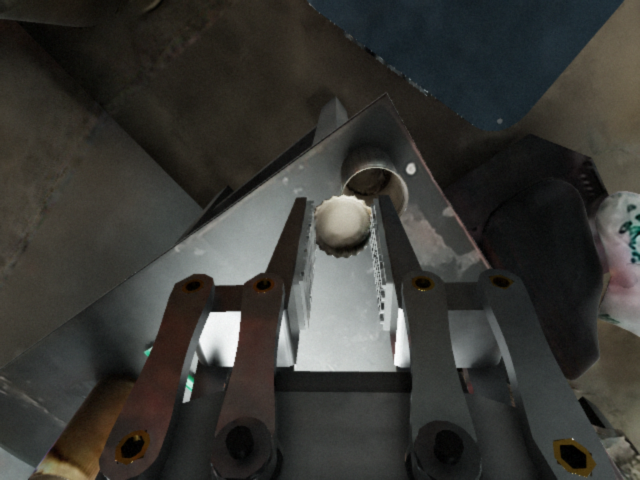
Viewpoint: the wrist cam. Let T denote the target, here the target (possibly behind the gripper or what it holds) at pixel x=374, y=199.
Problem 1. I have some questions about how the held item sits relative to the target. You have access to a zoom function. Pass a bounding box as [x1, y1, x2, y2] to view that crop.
[200, 130, 450, 380]
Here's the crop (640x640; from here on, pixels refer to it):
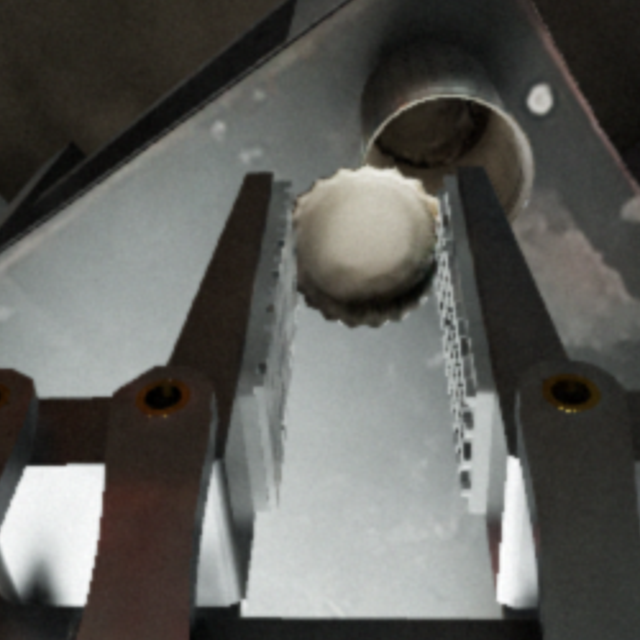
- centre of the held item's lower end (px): (366, 237)
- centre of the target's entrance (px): (445, 178)
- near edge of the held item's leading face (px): (353, 166)
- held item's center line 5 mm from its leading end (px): (366, 247)
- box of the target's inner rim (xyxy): [361, 95, 531, 254]
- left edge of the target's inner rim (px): (361, 193)
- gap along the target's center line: 42.7 mm
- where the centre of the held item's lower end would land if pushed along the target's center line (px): (362, 154)
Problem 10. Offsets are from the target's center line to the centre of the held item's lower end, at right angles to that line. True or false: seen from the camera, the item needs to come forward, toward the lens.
False
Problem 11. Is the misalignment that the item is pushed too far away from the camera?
No
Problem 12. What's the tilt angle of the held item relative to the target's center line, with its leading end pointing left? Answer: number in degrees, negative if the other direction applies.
-0.7
